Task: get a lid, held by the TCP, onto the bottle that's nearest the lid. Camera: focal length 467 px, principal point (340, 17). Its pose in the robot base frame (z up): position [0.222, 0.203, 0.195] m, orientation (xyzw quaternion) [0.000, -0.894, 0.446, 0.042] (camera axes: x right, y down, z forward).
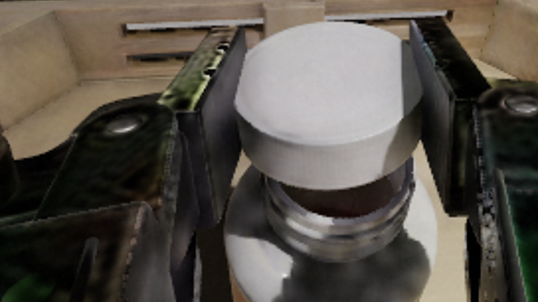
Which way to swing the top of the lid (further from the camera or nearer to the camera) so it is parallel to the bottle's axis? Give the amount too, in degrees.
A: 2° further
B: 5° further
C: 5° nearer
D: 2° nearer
C
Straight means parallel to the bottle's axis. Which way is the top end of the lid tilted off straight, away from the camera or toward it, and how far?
Away from the camera, 5 degrees
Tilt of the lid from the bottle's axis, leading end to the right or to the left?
right
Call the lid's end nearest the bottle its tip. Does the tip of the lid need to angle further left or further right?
Further left
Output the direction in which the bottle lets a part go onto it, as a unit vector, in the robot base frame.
[0.00, 0.00, -1.00]
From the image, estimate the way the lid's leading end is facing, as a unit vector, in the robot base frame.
[-0.11, 0.10, -0.99]
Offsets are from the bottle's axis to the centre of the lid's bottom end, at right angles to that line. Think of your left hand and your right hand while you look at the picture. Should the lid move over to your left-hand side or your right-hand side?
It should move over to the right-hand side.
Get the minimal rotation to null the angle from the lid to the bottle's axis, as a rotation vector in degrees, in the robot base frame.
[-6, -6, 0]
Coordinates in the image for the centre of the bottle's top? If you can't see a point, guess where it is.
(339, 154)
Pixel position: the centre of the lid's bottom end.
(330, 114)
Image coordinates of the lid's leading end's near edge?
(319, 191)
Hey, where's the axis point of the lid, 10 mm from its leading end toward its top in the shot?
(328, 77)
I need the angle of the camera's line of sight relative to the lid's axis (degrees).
47°
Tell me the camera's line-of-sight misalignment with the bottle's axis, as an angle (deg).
37°
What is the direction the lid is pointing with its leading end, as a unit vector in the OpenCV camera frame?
[0.04, 0.86, 0.52]
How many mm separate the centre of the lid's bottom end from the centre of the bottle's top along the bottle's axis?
13.3 mm
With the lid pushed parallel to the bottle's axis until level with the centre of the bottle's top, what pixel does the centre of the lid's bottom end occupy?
(327, 152)
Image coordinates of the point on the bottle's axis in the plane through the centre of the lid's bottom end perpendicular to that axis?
(344, 115)
